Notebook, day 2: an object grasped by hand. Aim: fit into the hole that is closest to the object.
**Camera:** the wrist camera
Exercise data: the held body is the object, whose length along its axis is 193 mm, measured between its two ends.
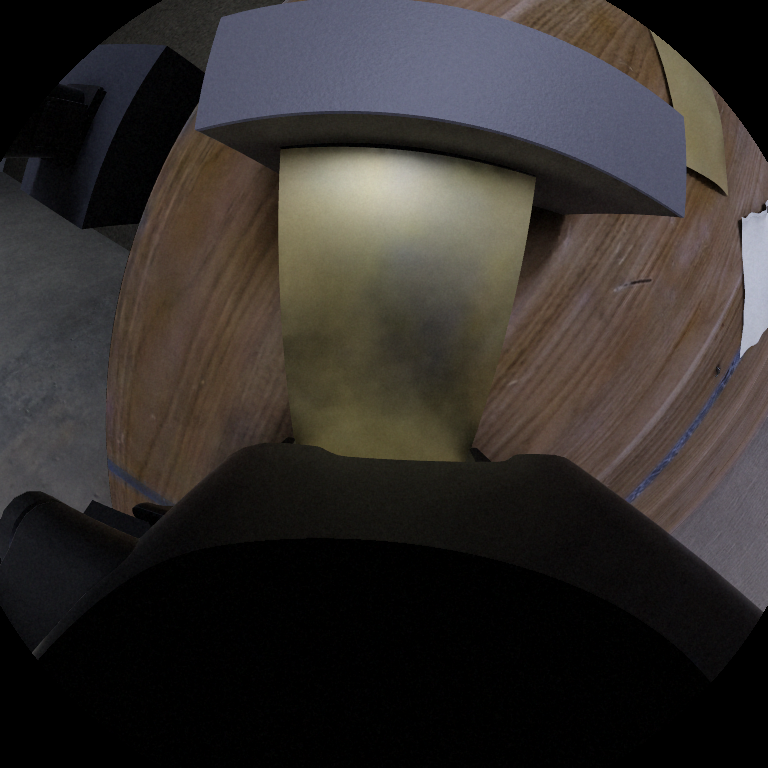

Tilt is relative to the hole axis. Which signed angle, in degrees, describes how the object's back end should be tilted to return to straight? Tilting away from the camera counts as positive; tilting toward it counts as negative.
-5.8°
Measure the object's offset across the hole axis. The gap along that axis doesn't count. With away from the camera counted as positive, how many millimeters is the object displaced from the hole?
-3.1 mm
